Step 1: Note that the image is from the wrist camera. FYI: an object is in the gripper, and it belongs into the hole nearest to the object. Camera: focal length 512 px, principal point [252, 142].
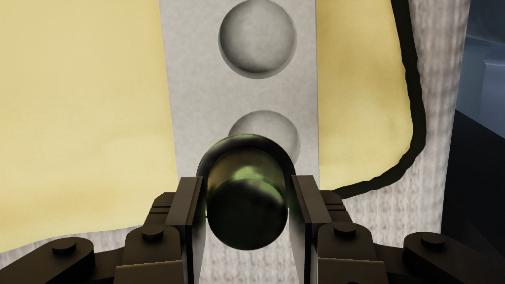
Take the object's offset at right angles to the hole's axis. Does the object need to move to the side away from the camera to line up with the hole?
Yes
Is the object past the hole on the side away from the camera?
No
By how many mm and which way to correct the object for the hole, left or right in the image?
8 mm right
